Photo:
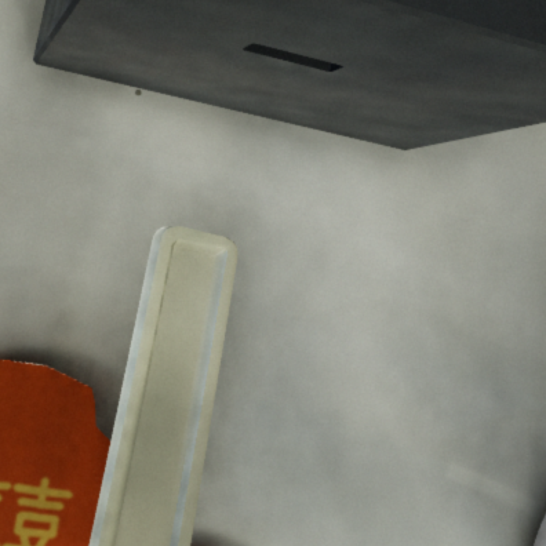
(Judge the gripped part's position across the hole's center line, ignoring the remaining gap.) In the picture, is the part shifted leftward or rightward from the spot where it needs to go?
It's shifted leftward.
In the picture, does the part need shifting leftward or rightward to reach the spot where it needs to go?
It needs shifting rightward.
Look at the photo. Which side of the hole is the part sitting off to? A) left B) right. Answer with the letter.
A
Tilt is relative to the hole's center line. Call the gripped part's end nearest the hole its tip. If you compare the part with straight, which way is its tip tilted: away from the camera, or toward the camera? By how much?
Away from the camera, 3 degrees
